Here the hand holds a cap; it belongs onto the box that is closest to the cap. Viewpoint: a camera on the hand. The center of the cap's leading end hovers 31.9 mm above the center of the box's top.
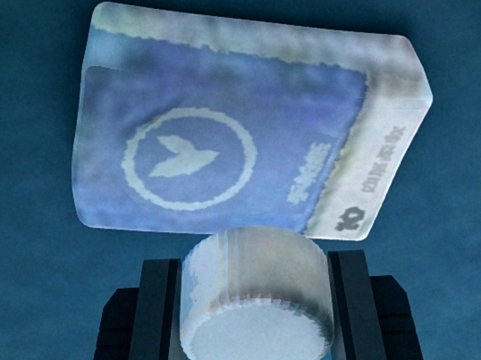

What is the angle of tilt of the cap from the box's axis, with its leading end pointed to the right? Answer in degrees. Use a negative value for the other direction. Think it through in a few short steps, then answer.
Leading end at [255, 272]
10 mm back along its center line: [256, 313]
If it were straight, that would be at [259, 315]
The difference has a component of 2.9 px to the left
At about 5.19 px/mm, that's 2.9 / 5.19 = 0.6 mm
Its back end leans asin(0.6 / 10) = 3° that way, so its leading end points to the right
Final answer: 3

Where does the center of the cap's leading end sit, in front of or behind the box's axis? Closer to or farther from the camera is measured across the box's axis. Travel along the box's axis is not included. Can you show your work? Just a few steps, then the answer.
Leading end at [255, 272], box at [243, 170]
Gap along the axis ≈ 31.9 mm
Pushed straight on, it lands at [242, 156]
Its miss has a component of 14.3 px toward the viewer
Scale that way ≈ 2.94 px/mm
Offset = 14.3 / 2.94 = 4.9 mm
Final answer: in front

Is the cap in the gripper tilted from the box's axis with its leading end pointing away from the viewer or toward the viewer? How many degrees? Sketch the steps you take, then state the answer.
Leading end at [255, 272]
10 mm back along its center line: [256, 313]
If it were straight, that would be at [259, 315]
The difference has a component of 1.6 px toward the viewer
At about 2.72 px/mm, that's 1.6 / 2.72 = 0.6 mm
Its back end leans asin(0.6 / 10) = 3° that way, so its leading end points away from the viewer
Final answer: away, 3°

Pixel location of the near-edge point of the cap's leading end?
[250, 224]

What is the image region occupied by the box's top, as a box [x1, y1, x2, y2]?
[70, 68, 435, 245]

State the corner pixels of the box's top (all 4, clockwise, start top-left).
[79, 68], [435, 103], [363, 245], [70, 230]

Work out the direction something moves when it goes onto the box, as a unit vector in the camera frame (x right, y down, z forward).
[-0.11, -0.78, 0.62]

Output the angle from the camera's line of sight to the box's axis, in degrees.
49°

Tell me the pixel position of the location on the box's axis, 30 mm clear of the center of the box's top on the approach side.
[255, 278]
